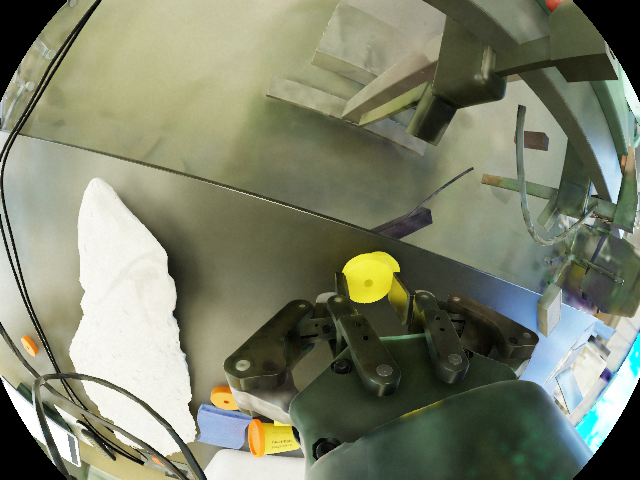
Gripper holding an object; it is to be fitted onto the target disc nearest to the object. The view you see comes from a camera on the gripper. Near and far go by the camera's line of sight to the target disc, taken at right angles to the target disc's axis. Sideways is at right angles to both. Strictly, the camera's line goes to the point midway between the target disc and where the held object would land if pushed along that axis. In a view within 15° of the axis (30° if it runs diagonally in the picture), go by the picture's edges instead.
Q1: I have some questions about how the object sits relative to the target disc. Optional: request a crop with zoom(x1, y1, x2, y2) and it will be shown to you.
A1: zoom(300, 200, 450, 350)
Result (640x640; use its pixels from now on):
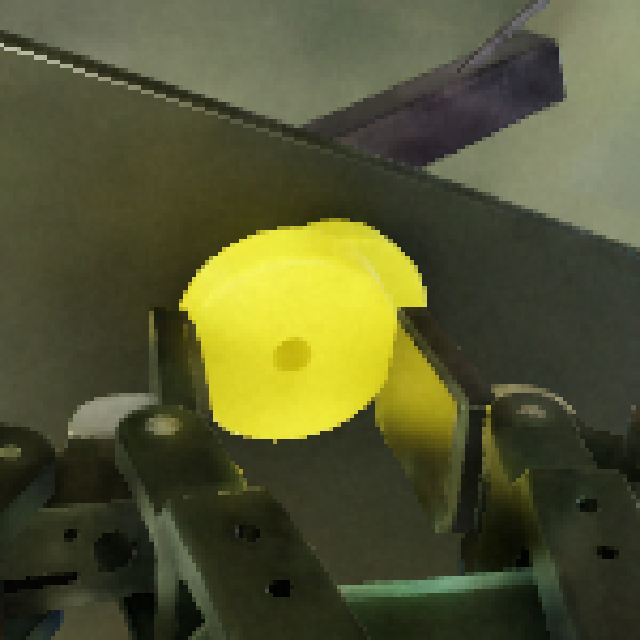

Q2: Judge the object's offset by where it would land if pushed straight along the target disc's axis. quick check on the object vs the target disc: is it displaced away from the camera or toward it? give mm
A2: toward the camera, 15.1 mm

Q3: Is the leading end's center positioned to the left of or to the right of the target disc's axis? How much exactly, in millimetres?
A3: left, 7.0 mm

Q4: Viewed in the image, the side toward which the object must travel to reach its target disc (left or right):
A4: Right

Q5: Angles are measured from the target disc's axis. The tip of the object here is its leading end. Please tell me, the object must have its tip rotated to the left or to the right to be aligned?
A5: To the left.

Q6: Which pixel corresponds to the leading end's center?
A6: (281, 320)

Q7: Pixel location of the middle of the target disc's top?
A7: (341, 331)

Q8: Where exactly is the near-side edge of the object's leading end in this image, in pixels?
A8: (221, 247)

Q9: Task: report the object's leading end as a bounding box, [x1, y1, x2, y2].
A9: [175, 225, 384, 405]

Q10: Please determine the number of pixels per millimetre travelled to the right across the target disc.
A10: 5.5

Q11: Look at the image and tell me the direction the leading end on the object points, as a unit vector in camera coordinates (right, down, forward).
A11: [-0.01, -0.41, 0.91]

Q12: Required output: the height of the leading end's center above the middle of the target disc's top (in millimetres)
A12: 6.9 mm

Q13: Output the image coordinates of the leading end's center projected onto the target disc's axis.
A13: (356, 348)

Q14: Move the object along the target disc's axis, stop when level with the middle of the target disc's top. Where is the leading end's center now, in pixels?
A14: (268, 303)
